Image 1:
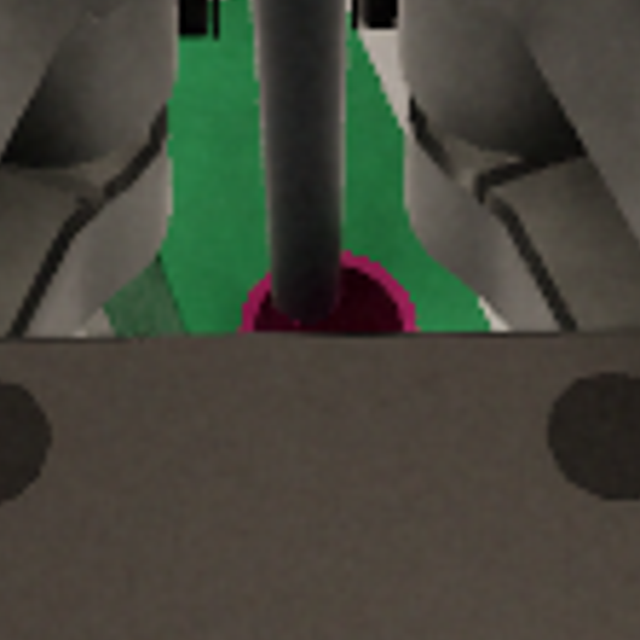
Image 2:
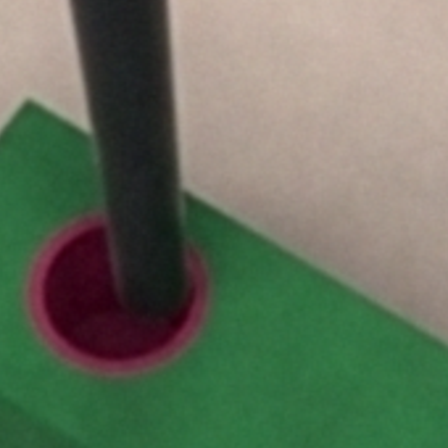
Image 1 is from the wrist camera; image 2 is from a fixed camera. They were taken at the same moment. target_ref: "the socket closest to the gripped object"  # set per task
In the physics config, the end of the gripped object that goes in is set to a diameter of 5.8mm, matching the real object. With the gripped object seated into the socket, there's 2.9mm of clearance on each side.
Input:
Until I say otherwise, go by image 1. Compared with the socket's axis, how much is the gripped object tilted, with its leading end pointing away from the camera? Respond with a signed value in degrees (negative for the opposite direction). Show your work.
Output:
Leading end at (306, 295)
30 mm back along its center line: (302, 95)
If it were straight, that would be at (307, 61)
The difference has a component of 32.9 px nearer to the camera
At about 12.45 px/mm, that's 32.9 / 12.45 = 2.6 mm
Its rear end leans asin(2.6 / 30) = 5° that way, so its leading end points further from the camera
So: 5
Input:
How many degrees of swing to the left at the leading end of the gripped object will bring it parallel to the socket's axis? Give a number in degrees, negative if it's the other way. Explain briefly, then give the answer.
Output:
Leading end at (306, 295)
30 mm back along its center line: (302, 95)
If it were straight, that would be at (307, 61)
The difference has a component of 5.1 px to the left
At about 14.03 px/mm, that's 5.1 / 14.03 = 0.4 mm
Its rear end leans asin(0.4 / 30) = 1° that way, so its leading end points to the right
So: 1
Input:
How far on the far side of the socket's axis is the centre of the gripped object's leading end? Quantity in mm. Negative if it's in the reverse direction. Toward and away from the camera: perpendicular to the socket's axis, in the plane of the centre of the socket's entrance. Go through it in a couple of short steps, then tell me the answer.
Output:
Image 1: leading end at (306, 295), socket at (328, 333)
Image 2: leading end at (154, 296), socket at (118, 291)
Let g be the gap along the axis, d the offset away from image 1's camera, and s the offset to the right in image 1
s ≈ -1.7 mm
In image 1 it looks 2.6 mm out along the axis: 0.5 g + 0.86 d = 2.6
In image 2 it looks -0.6 mm out along the axis: 0.44 g - 0.77 d - 0.45 s = -0.6
Solving: g = 1.1 mm, d = 2.4 mm
So: 2.4
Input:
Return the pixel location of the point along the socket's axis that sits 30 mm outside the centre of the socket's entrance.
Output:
(331, 101)
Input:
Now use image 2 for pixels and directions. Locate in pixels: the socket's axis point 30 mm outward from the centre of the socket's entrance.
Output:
(103, 92)
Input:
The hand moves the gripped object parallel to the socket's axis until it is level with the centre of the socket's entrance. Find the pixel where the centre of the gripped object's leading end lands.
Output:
(154, 303)
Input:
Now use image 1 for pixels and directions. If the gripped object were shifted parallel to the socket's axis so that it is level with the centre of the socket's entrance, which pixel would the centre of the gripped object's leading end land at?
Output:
(306, 304)
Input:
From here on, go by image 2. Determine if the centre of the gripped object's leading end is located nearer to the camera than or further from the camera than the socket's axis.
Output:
nearer
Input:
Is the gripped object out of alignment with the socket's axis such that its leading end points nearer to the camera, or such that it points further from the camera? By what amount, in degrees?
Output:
5 deg nearer
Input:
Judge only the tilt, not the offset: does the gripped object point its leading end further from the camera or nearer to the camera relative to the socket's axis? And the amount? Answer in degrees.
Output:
5 deg nearer
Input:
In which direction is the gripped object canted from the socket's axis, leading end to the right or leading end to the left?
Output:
right
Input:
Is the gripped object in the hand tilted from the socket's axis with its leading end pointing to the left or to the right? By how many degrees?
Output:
2 deg right
